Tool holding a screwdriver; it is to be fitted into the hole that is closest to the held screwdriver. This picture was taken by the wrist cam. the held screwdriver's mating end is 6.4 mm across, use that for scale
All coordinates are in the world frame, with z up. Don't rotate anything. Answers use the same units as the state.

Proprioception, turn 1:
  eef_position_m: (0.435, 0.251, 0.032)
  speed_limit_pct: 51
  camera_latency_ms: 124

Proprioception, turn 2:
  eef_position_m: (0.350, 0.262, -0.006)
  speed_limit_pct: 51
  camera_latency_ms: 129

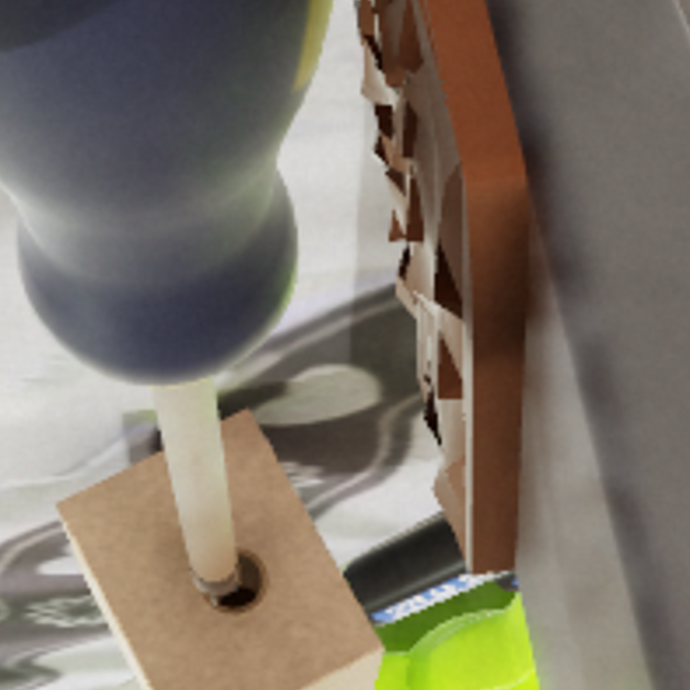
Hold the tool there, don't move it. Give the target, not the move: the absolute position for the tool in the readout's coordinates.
(0.350, 0.262, -0.006)

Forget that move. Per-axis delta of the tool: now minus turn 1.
(-0.085, 0.011, -0.038)
